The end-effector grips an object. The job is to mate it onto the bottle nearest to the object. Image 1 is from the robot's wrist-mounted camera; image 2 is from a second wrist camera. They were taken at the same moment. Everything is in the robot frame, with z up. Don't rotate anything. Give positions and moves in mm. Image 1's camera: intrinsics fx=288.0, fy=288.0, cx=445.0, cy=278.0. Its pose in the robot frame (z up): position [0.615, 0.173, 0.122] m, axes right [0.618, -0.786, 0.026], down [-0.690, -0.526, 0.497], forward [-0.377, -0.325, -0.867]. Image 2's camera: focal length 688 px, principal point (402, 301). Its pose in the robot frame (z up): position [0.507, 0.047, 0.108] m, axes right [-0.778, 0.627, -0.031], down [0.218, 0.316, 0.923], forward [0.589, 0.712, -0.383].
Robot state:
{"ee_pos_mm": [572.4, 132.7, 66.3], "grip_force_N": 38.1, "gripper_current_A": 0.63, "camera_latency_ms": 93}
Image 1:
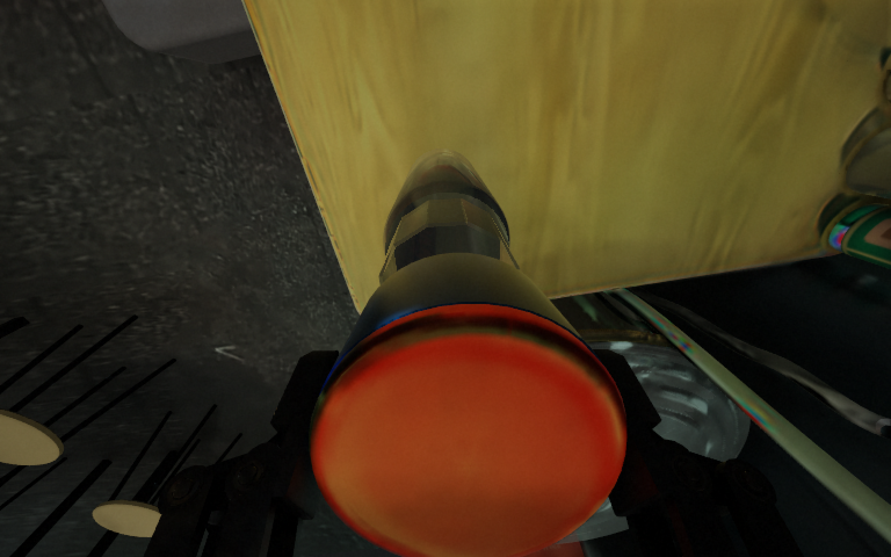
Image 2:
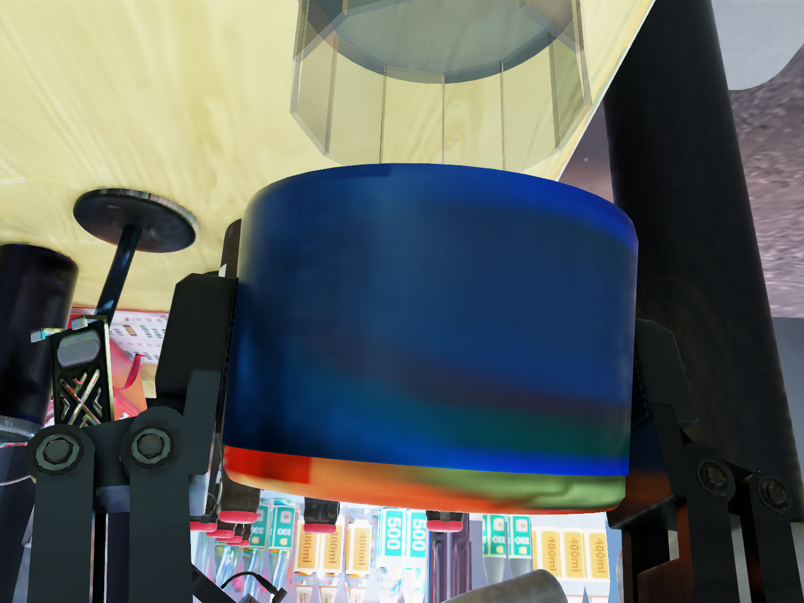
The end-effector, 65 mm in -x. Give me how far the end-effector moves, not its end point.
[-65.0, 0.0, 0.0]
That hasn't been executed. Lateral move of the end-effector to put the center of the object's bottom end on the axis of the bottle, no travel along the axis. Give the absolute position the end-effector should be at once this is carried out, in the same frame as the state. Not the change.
[575.1, 136.4, 66.3]
